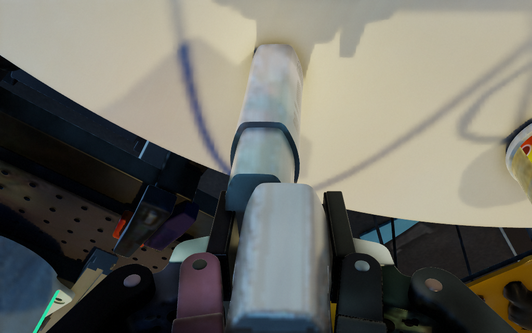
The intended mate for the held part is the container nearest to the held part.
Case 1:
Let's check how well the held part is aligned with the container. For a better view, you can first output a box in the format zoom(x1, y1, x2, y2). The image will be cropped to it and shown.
zoom(100, 43, 390, 333)
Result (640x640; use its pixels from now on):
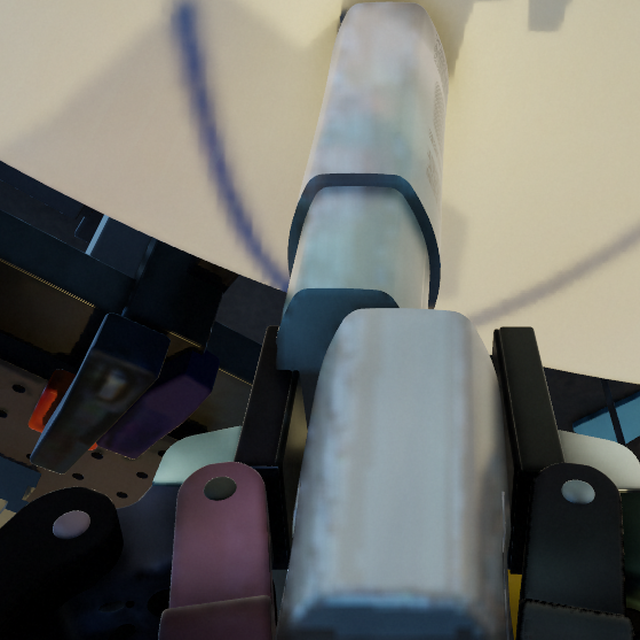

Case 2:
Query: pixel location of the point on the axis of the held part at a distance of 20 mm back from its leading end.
(401, 526)

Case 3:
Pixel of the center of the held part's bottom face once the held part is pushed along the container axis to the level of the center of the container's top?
(409, 378)

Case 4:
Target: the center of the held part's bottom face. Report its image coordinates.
(407, 414)

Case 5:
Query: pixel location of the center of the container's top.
(350, 376)

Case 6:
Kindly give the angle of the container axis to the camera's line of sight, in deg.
49

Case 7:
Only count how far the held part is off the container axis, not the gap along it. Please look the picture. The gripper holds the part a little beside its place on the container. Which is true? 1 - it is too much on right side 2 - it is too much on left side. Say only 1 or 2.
1

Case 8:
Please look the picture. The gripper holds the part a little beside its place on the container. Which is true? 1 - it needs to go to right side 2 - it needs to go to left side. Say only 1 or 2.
2

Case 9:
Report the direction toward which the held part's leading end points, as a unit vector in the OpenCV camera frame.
[0.08, -0.64, 0.77]

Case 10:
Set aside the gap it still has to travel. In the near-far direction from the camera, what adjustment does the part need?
Move it farther from the camera.

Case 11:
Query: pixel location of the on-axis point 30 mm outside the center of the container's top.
(329, 541)

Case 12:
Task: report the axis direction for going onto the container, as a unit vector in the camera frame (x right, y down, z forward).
[0.08, -0.66, 0.74]

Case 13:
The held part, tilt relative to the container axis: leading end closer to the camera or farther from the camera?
Farther

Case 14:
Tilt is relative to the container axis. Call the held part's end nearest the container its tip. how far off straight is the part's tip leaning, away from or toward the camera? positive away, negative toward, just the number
+2°

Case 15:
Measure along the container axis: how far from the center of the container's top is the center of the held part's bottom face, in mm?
7.5 mm

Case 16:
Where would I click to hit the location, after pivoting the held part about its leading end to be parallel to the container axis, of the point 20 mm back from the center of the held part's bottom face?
(401, 528)

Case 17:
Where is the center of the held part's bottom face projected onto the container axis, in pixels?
(345, 412)

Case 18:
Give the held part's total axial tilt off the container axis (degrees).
2
